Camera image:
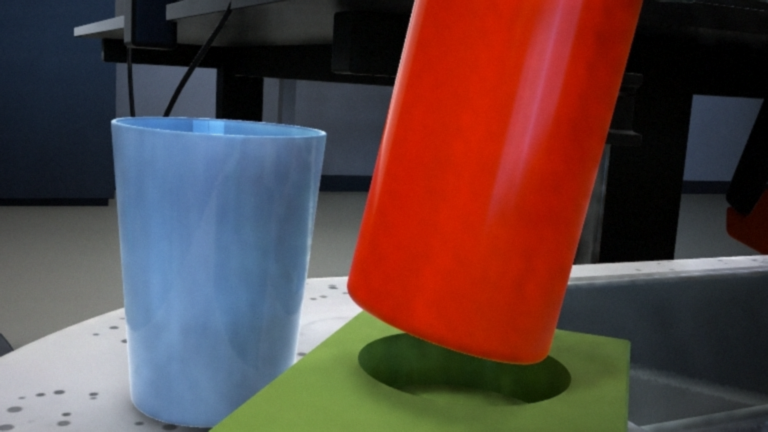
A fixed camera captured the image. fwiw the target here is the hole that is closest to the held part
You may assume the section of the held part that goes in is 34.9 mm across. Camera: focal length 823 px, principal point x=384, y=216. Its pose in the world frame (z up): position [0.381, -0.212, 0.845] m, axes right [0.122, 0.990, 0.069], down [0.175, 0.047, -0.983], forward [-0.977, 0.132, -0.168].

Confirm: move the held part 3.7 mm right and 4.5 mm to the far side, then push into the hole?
Not yet. Swing the held part's back end 13° left and 6° to the near side, pivoting on its bottom. Then make that move, and slide it straight in.
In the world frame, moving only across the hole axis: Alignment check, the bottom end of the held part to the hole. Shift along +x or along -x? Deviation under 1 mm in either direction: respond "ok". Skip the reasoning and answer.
-x
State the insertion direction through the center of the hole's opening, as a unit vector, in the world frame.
[0.00, 0.00, -1.00]
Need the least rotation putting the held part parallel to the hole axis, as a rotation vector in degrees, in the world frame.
[14, 3, 0]
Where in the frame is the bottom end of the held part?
x=443, y=326
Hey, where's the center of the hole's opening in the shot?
x=463, y=364
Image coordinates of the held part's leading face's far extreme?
x=444, y=308
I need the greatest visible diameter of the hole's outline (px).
214 px
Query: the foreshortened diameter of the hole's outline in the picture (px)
71 px
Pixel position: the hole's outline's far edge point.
x=464, y=332
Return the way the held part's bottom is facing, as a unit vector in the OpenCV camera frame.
[-0.30, 0.95, 0.08]
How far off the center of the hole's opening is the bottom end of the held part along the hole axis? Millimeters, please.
7.6 mm
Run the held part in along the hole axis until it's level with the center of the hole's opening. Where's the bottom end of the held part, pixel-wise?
x=440, y=370
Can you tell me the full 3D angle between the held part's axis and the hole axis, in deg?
14°
